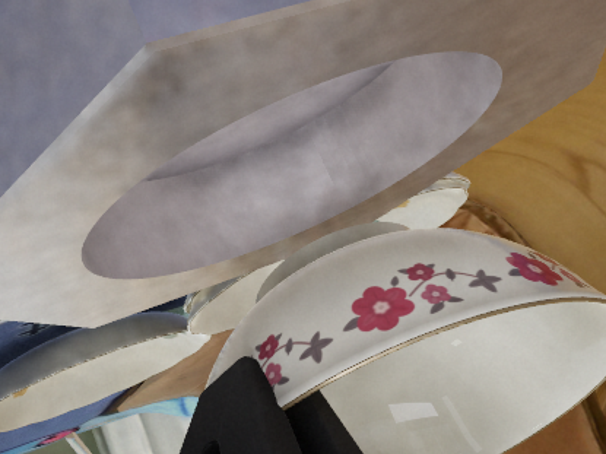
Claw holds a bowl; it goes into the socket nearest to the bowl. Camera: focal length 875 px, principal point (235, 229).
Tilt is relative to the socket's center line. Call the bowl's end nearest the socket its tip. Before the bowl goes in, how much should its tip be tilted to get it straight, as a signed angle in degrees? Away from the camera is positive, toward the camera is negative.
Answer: -18.2°
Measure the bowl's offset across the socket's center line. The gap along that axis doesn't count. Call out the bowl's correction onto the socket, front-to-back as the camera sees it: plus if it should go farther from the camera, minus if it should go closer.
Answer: -31.6 mm
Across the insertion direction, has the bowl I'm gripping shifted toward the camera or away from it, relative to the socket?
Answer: It has shifted away from the camera.
